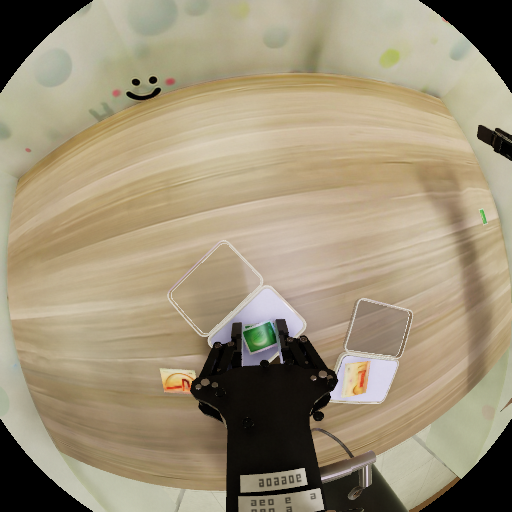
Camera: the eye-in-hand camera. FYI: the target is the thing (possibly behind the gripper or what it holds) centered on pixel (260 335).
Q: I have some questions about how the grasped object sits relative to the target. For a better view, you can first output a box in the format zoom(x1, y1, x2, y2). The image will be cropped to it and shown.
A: zoom(210, 290, 310, 390)
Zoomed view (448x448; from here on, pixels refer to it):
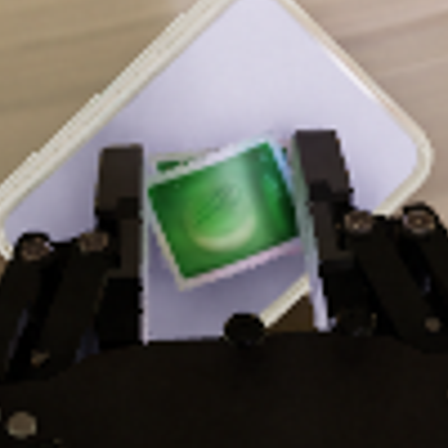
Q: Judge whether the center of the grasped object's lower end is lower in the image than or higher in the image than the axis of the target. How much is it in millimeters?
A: Lower, 0.2 mm
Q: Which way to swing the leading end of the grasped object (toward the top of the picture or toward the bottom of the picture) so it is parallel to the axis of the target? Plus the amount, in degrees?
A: Hard to tell from this view: somewhere between 5° up and 25° down. I'd look again from closer, or from another side.
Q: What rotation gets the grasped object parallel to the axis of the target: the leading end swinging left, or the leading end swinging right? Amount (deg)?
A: Hard to tell from this view: somewhere between 8° left and 22° right. A closer look or another angle would help.
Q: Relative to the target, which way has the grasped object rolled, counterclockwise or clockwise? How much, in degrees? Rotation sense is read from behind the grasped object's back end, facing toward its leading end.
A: Counterclockwise, 15°
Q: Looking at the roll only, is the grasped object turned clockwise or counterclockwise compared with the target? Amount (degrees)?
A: Counterclockwise, 15°
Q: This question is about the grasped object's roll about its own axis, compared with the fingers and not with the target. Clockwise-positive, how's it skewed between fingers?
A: -18°
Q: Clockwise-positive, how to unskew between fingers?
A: +18°
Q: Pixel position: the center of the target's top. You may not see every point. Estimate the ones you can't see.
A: (227, 204)
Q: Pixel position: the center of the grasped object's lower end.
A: (225, 210)
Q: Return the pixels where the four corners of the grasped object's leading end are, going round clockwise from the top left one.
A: (132, 181), (272, 127), (317, 237), (179, 290)
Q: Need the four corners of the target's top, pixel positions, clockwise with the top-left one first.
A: (146, 153), (294, 137), (306, 253), (160, 269)
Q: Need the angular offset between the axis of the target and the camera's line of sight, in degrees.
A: 14°
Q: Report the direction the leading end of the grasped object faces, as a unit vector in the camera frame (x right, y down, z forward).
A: [-0.01, 0.16, 0.99]
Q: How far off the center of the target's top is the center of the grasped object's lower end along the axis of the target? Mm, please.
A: Can't tell exactly from nearly end-on: about 0 to 16 mm. A look from the side would help.
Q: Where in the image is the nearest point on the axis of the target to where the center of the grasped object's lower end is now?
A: (227, 210)
